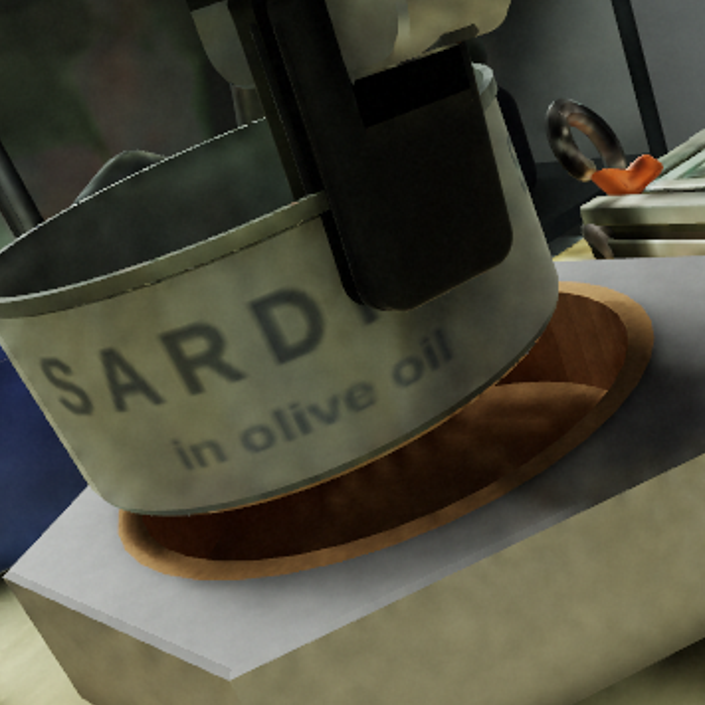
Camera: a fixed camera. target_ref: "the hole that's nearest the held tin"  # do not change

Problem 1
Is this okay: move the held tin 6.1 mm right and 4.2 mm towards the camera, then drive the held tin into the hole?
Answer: Yes. It's already straight, so go ahead.
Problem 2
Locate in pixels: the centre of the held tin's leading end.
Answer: (326, 369)
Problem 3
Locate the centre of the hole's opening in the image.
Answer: (381, 404)
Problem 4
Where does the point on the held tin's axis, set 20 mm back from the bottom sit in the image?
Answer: (275, 259)
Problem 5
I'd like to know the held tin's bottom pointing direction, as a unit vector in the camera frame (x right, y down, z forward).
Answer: [0.33, 0.83, 0.45]
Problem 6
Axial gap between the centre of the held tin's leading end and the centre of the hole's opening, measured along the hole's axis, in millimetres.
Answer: 7.8 mm
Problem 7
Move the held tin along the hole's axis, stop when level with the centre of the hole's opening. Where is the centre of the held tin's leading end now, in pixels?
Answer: (344, 409)
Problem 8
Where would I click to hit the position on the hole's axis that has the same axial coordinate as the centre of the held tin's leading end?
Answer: (364, 362)
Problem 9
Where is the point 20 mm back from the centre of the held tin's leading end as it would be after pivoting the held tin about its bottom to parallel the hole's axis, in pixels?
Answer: (277, 257)
